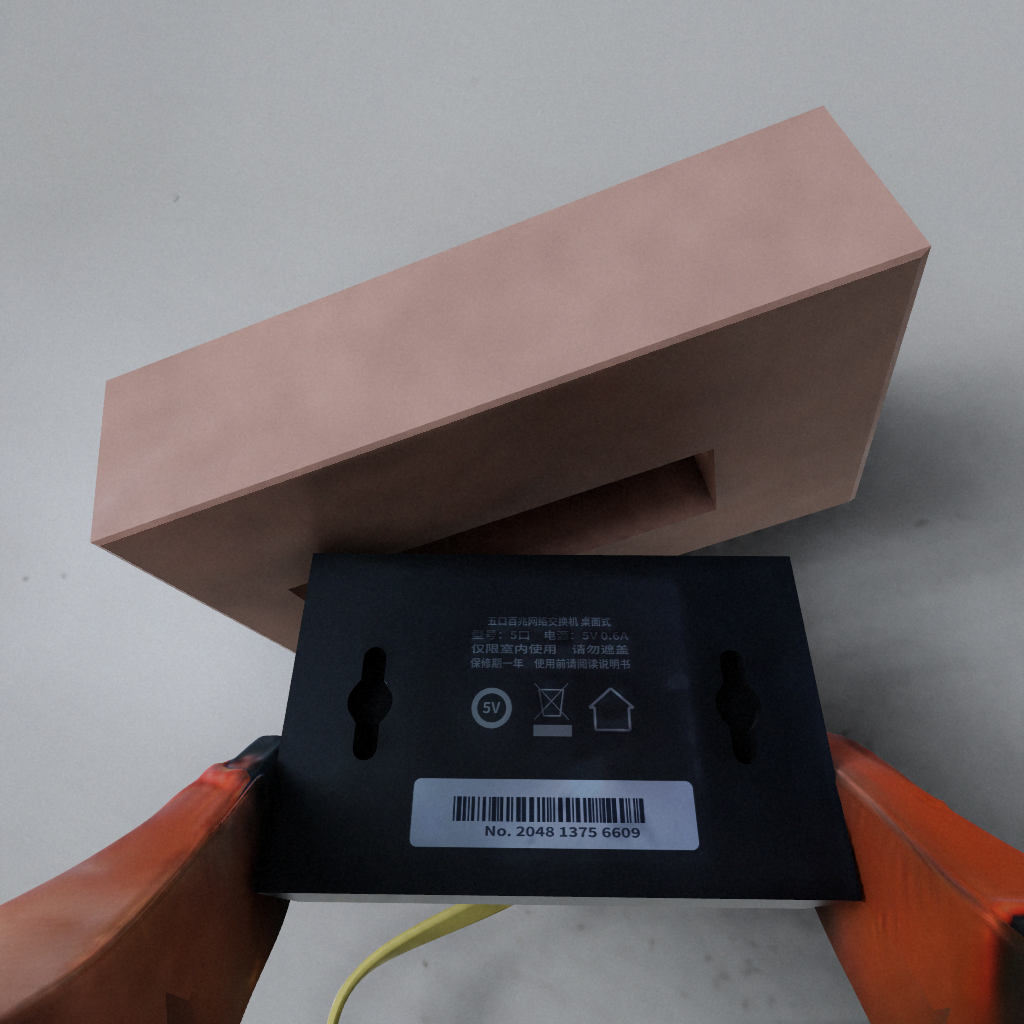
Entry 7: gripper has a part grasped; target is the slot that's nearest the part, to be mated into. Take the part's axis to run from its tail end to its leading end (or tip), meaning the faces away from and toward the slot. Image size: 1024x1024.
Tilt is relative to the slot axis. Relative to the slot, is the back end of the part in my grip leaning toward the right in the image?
No
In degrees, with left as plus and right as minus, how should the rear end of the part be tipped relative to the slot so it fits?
-13°
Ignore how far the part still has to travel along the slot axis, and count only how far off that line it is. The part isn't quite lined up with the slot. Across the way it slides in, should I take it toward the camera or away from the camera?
away
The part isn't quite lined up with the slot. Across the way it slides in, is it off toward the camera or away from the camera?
toward
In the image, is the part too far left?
No
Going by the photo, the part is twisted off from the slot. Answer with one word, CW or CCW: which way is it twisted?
CW
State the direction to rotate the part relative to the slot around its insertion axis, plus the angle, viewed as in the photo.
counterclockwise, 15°
